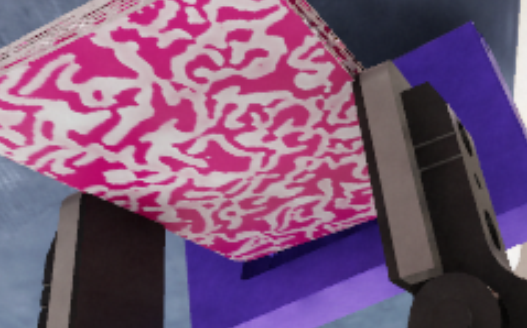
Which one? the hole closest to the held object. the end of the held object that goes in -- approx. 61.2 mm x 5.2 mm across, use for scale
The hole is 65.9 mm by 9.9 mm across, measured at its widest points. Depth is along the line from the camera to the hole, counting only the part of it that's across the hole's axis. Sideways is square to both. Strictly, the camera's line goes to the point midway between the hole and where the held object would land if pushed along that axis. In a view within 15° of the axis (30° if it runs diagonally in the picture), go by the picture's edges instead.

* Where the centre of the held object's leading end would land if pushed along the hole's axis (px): (352, 224)
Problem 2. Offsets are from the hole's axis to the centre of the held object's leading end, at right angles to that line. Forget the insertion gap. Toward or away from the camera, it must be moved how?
Away from the camera
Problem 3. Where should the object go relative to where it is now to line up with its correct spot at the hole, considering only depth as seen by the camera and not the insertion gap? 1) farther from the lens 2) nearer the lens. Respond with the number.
1
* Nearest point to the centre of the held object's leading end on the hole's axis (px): (337, 214)
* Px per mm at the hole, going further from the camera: 3.3
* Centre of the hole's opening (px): (344, 219)
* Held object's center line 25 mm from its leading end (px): (294, 186)
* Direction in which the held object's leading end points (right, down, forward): [0.42, 0.44, 0.79]
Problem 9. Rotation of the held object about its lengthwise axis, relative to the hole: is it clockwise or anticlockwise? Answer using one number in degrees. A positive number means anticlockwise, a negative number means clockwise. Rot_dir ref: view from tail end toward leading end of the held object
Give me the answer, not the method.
-4.3
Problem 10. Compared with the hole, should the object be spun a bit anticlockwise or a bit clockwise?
anticlockwise
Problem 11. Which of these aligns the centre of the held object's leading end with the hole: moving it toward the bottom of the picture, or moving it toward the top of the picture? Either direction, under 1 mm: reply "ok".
ok
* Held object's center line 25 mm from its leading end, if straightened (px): (293, 186)
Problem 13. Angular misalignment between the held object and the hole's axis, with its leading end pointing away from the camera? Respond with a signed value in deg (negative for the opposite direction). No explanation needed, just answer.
+0.7
